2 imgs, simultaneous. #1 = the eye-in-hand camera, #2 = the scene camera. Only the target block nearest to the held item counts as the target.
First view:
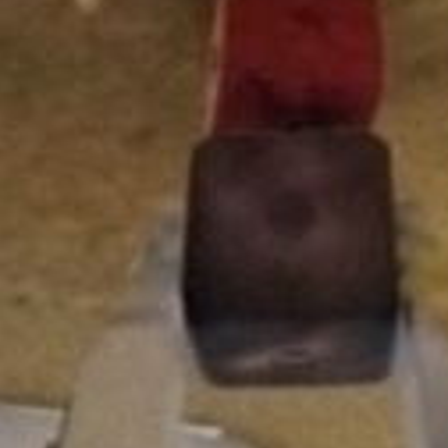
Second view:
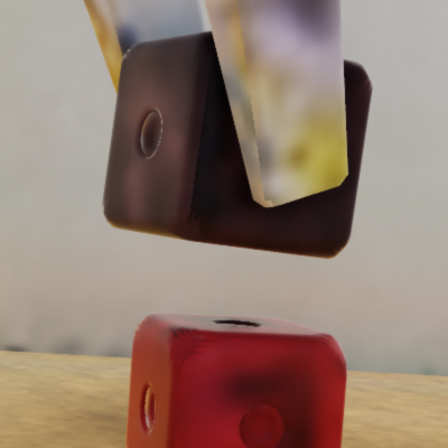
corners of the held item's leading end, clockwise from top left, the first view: x=192, y=128, x=387, y=123, x=382, y=218, x=212, y=222
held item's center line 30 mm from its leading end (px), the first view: x=293, y=324

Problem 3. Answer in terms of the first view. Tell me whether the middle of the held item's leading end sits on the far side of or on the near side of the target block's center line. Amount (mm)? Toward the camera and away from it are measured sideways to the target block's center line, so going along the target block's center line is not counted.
near side, 5.4 mm

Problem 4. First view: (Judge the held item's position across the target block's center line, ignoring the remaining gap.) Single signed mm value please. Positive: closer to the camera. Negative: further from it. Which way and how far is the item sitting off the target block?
5.4
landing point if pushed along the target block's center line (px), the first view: x=292, y=114
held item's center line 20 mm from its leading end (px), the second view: x=234, y=136
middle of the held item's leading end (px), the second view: x=219, y=243
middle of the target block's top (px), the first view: x=293, y=130

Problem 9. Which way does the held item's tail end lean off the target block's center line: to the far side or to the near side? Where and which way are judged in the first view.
far side

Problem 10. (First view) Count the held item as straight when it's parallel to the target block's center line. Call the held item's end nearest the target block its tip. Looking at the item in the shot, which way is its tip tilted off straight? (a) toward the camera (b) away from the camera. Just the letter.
a
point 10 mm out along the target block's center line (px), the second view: x=241, y=270
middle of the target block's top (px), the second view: x=237, y=323

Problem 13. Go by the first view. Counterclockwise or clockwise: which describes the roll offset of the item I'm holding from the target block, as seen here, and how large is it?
Counterclockwise, 12°.
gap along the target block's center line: 15.0 mm
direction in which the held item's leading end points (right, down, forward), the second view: [-0.14, 0.99, 0.04]
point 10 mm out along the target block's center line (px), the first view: x=294, y=171

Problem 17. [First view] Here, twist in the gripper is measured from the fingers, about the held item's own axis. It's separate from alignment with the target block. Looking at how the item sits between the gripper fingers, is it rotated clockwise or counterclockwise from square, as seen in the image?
Counterclockwise

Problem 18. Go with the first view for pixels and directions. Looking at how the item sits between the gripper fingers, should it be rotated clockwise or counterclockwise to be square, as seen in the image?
Clockwise

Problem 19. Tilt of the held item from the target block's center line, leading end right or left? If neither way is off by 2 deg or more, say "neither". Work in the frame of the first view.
neither

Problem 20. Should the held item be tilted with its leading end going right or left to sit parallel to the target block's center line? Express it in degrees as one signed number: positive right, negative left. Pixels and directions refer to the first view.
-1
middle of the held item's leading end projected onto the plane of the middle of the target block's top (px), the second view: x=213, y=323
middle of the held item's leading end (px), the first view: x=293, y=176

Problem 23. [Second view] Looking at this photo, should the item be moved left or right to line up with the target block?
It should be moved right.

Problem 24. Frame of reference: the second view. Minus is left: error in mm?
-4.5 mm
